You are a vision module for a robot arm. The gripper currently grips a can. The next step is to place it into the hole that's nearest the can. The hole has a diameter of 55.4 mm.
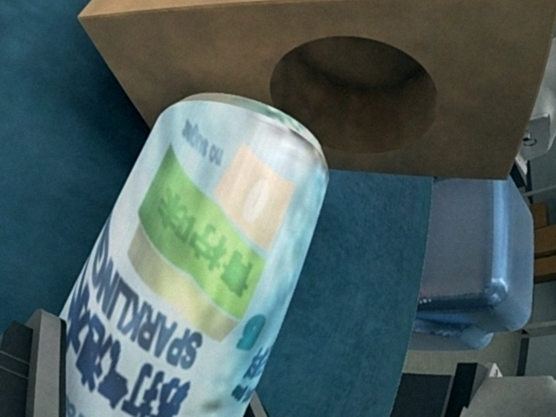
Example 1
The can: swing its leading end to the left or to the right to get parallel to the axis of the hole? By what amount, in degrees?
left, 1°
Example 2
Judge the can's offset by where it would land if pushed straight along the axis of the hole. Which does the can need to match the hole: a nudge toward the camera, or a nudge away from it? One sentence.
It needs a nudge toward the camera.
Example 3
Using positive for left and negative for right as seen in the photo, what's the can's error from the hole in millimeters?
+29 mm
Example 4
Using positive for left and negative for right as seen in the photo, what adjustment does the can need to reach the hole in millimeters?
-29 mm
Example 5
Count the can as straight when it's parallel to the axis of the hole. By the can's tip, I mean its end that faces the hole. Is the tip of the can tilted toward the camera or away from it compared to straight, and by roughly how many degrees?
Toward the camera, 7°
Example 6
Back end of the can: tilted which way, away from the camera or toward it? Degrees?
Away from the camera, 7°
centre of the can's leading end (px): (248, 137)
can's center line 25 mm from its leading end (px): (219, 211)
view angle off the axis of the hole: 50°
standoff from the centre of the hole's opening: 19 mm
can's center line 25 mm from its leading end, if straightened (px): (220, 208)
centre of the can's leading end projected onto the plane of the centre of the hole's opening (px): (264, 93)
